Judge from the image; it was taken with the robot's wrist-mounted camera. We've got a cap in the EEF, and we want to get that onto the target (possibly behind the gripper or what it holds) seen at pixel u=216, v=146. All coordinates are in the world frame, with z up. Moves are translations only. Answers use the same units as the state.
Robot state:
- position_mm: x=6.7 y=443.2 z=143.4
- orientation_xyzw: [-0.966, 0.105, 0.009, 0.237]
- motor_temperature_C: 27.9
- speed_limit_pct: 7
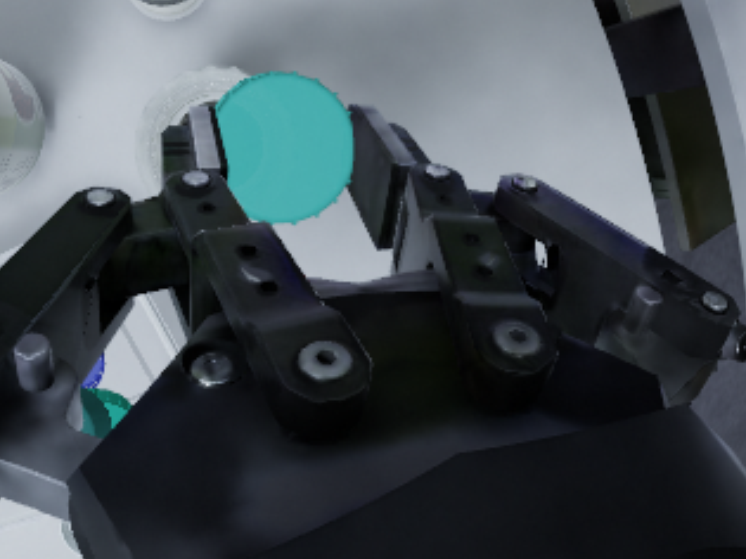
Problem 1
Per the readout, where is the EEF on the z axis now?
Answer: 143.4 mm
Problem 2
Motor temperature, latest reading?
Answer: 27.9 C
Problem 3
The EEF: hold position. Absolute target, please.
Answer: x=6.7 y=443.2 z=143.4
